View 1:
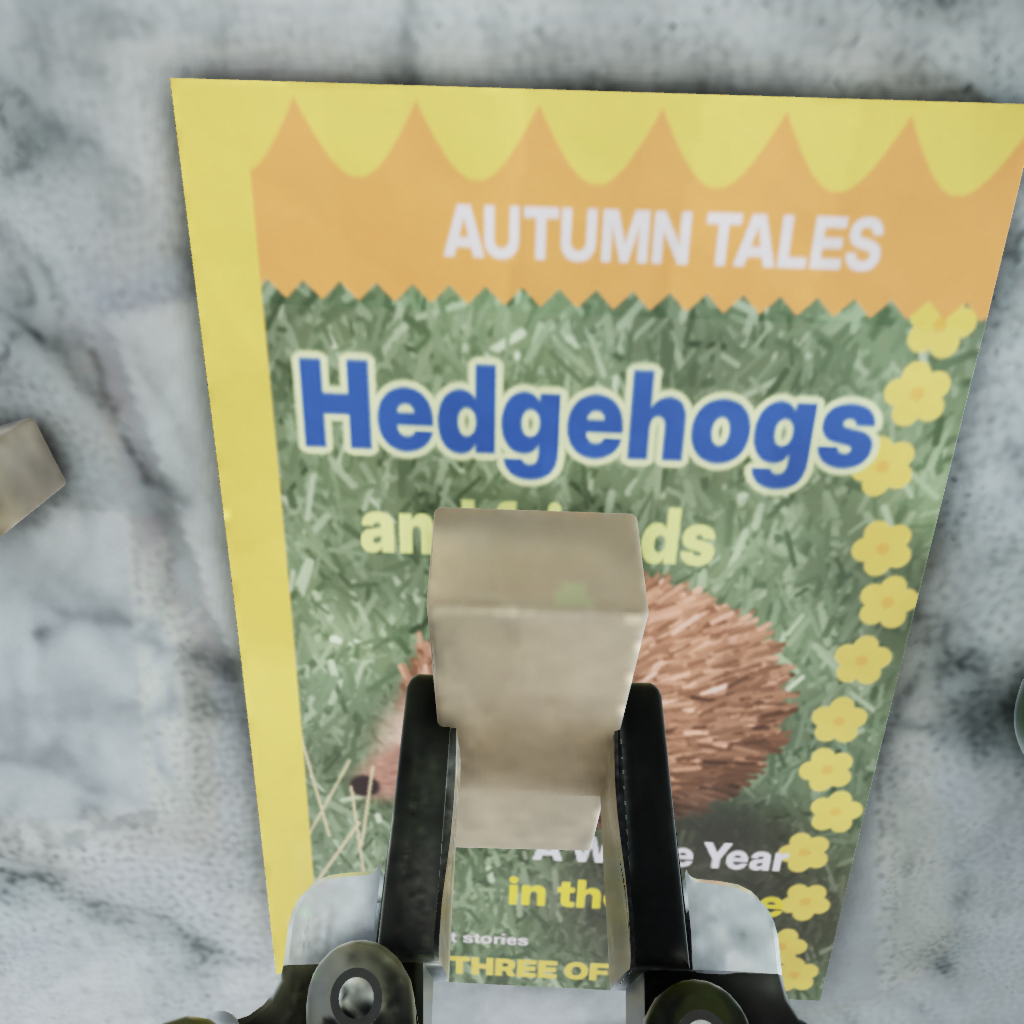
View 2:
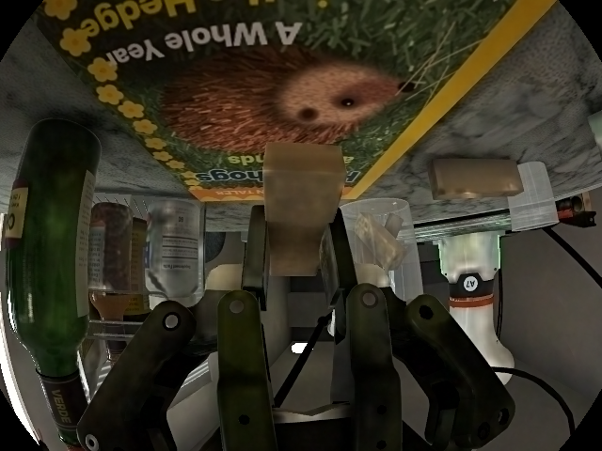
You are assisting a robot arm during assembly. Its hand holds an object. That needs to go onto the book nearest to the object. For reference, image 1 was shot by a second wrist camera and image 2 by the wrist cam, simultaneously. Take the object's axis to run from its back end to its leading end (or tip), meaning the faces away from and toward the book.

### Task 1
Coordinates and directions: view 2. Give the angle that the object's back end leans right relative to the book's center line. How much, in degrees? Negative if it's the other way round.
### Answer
-0.5
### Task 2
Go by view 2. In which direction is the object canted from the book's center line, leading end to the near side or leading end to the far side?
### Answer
far side
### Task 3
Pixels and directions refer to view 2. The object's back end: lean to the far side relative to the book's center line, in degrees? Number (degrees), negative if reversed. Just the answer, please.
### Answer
-25.6
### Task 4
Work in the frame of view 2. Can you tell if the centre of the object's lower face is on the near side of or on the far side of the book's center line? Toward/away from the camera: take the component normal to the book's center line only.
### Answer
far side
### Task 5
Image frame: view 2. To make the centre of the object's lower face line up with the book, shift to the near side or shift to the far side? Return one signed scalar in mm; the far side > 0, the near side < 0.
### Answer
-14.1
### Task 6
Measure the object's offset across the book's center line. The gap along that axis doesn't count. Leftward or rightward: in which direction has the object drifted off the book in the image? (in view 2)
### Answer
Rightward
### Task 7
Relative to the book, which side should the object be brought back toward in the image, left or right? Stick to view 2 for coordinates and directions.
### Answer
Left
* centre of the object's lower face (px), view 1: (526, 664)
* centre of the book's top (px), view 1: (563, 640)
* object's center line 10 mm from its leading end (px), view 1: (526, 722)
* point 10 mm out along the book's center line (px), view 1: (564, 668)
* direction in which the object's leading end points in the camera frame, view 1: [0.01, -0.75, 0.66]
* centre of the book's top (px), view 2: (280, 137)
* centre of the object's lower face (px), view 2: (296, 211)
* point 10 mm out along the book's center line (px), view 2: (280, 157)
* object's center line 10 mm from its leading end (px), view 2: (297, 229)
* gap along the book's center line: 30.0 mm
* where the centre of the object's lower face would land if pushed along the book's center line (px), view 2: (294, 151)
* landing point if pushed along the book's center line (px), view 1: (529, 575)
